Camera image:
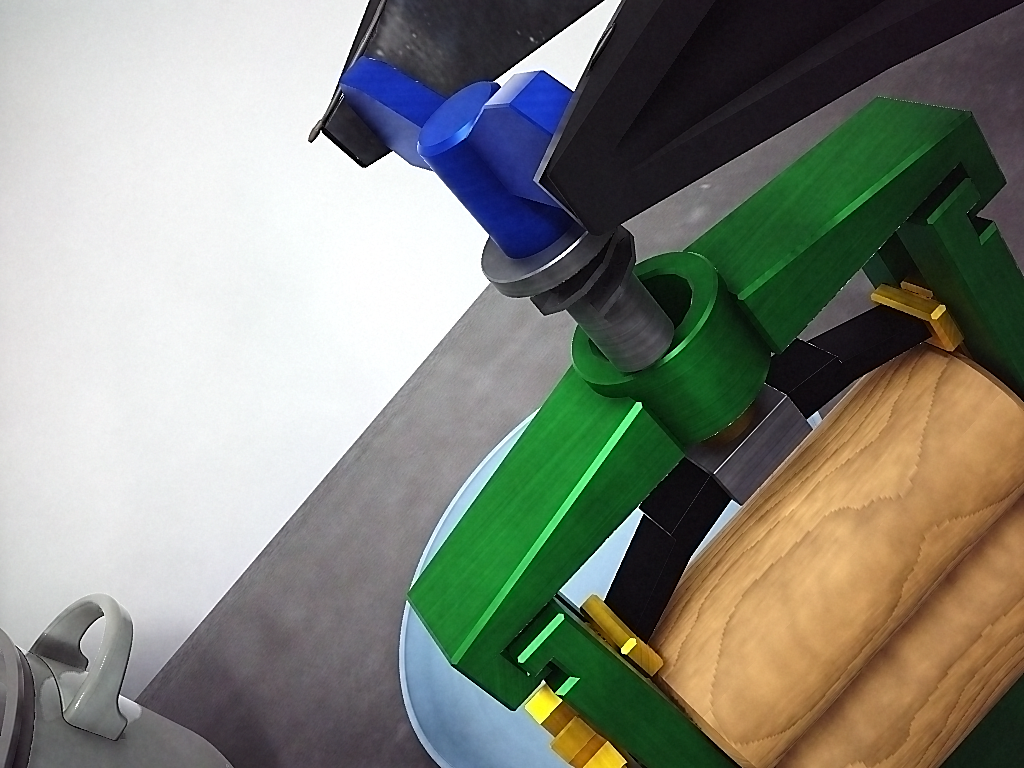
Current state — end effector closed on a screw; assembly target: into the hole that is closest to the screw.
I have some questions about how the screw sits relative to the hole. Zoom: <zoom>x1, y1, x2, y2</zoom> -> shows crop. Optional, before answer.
<zoom>420, 70, 860, 510</zoom>
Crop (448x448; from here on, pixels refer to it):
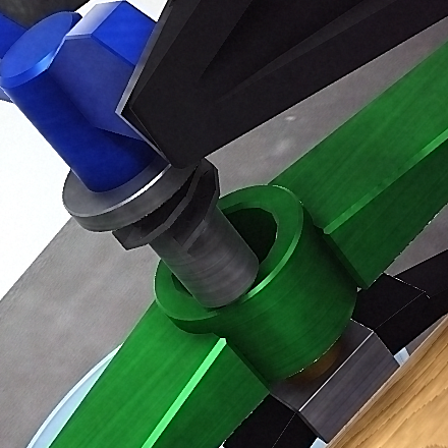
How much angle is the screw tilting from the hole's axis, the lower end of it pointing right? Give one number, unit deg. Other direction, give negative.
-1
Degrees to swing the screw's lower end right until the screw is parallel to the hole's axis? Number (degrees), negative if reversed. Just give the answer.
1
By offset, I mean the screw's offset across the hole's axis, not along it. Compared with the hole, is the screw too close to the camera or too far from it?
Too close
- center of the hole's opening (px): (224,248)
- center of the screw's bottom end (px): (231,284)
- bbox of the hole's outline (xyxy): [175, 204, 275, 294]
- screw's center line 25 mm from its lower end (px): (145,179)
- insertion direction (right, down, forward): [0.60, 0.61, 0.53]
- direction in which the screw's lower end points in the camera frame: [0.59, 0.62, 0.52]
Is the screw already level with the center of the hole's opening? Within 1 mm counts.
yes
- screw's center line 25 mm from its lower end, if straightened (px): (143,181)
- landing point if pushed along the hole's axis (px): (233,287)
